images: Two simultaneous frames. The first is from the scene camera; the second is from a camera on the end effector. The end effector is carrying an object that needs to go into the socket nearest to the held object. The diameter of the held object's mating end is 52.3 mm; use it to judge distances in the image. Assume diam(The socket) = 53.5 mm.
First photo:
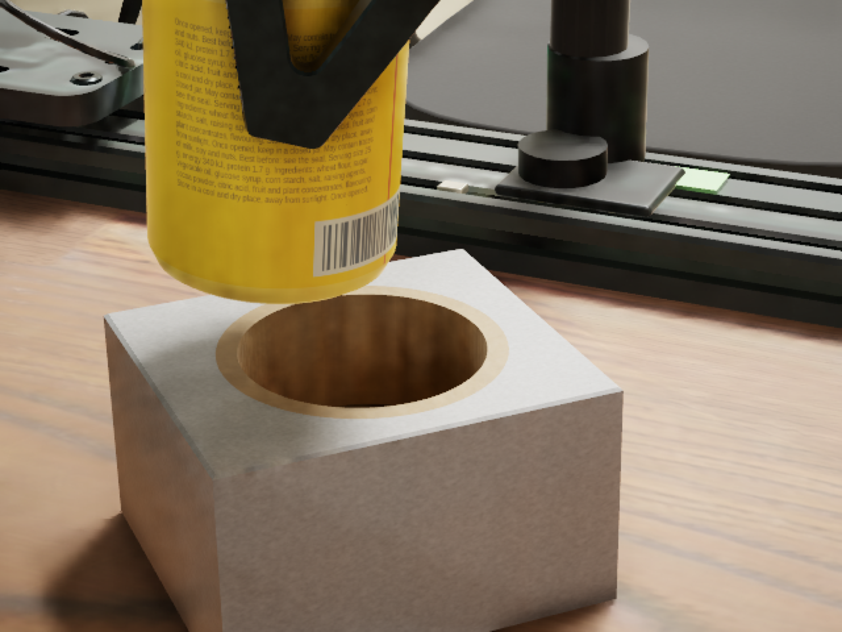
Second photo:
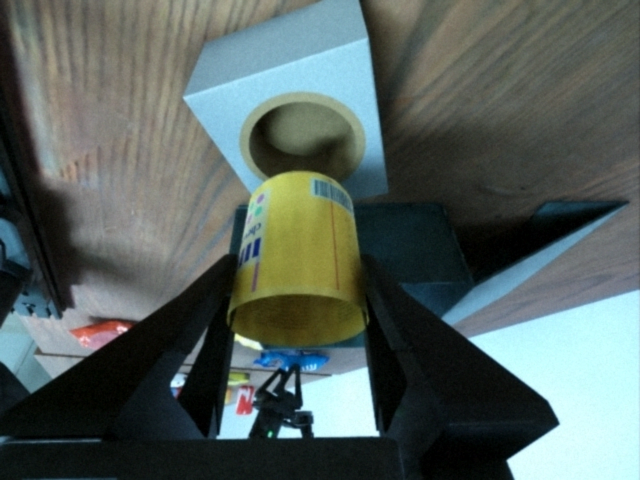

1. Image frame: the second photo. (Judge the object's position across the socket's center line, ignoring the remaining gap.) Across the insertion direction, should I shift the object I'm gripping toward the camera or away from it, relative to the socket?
I should shift it toward the camera.
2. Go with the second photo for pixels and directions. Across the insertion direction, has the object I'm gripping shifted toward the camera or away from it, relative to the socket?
It has shifted away from the camera.
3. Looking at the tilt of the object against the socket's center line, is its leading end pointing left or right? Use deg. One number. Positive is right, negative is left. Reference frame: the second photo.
1
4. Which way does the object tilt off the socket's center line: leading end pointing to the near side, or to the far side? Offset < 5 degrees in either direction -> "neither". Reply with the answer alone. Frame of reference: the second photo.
neither
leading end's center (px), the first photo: (271, 260)
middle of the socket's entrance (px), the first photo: (362, 347)
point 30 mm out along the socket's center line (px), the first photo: (358, 214)
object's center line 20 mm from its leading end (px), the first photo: (273, 168)
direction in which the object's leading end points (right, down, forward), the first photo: [-0.05, 0.91, 0.41]
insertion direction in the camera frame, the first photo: [0.01, 0.90, 0.43]
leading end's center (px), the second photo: (301, 205)
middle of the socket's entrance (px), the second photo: (303, 150)
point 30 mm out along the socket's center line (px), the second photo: (302, 195)
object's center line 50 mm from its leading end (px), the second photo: (299, 293)
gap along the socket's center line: 20.3 mm
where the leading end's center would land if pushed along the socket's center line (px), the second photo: (301, 176)
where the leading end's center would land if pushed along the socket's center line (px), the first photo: (276, 350)
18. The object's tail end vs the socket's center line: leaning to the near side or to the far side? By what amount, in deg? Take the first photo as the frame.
far side, 1 degree
